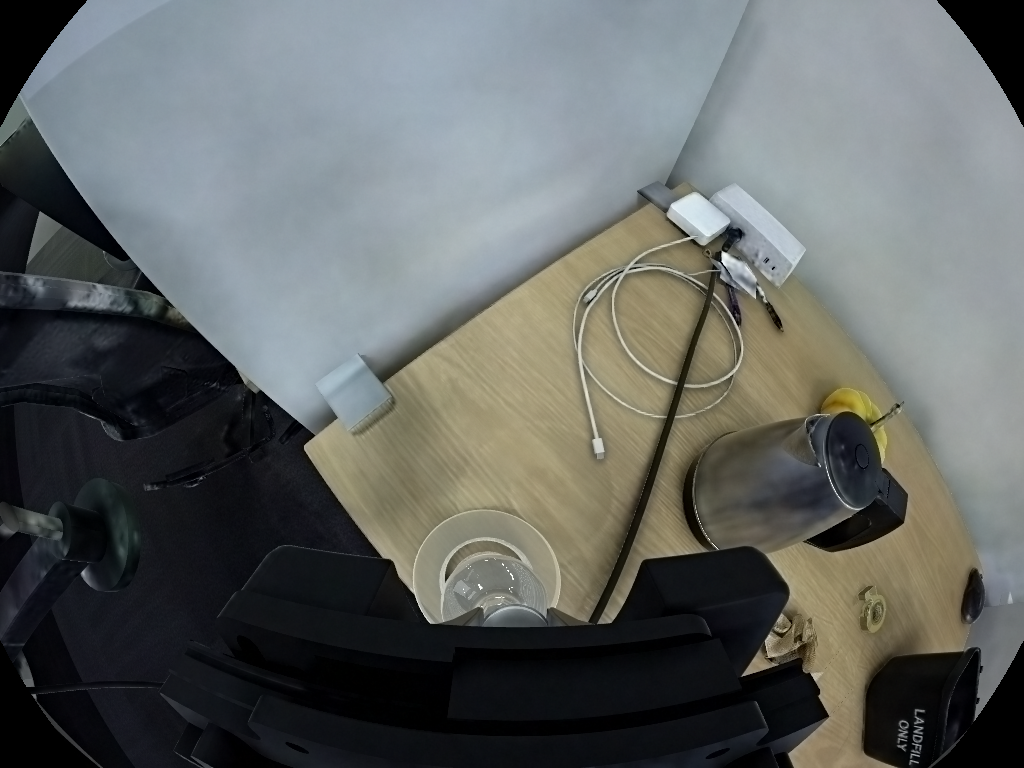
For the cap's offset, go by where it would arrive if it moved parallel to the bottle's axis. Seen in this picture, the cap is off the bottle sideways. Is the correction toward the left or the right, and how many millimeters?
Toward the left, 3.0 mm

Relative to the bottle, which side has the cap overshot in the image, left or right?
Right

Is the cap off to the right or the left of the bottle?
It's off to the right.
